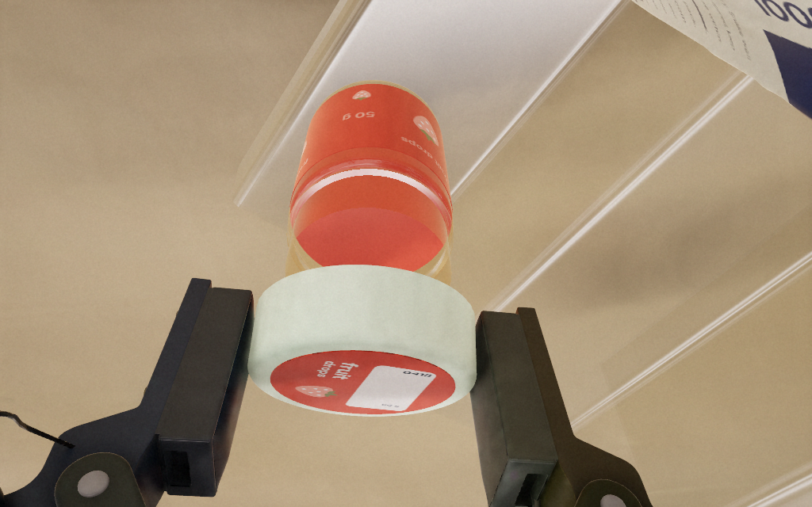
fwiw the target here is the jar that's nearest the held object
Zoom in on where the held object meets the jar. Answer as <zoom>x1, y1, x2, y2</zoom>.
<zoom>190, 80, 600, 490</zoom>
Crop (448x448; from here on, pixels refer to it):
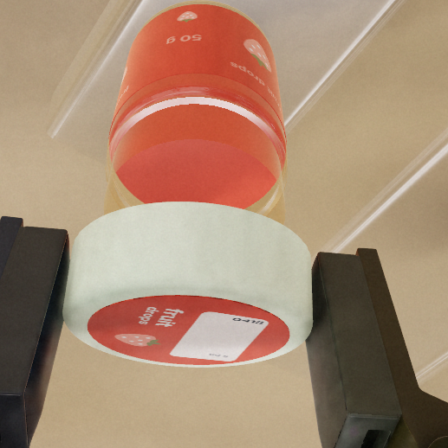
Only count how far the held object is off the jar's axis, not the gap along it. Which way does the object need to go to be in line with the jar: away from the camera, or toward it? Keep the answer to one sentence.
It needs to go away from the camera.
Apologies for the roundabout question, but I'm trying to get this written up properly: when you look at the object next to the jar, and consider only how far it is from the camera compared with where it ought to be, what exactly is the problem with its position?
It's too close to the camera
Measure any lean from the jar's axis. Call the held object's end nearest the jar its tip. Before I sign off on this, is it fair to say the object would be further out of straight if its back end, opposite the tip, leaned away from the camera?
Yes
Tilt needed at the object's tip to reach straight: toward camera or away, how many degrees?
Away, 20.3°
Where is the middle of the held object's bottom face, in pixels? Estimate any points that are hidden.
[192, 260]
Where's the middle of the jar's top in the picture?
[195, 215]
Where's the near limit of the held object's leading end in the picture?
[196, 200]
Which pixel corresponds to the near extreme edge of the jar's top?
[199, 138]
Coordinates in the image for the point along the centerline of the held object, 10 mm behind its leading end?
[190, 300]
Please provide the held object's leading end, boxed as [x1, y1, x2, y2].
[72, 200, 311, 304]
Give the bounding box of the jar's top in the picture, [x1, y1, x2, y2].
[103, 139, 285, 278]
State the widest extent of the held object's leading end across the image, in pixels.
238
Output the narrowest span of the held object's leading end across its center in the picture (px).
103
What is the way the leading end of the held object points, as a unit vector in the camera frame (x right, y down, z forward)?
[0.02, -0.85, 0.53]
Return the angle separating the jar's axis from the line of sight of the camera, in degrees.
40.3
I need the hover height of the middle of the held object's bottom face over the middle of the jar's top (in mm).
19.4
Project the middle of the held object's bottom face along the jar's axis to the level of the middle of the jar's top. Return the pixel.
[195, 208]
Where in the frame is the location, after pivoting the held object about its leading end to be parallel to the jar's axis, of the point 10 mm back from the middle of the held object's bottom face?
[190, 292]
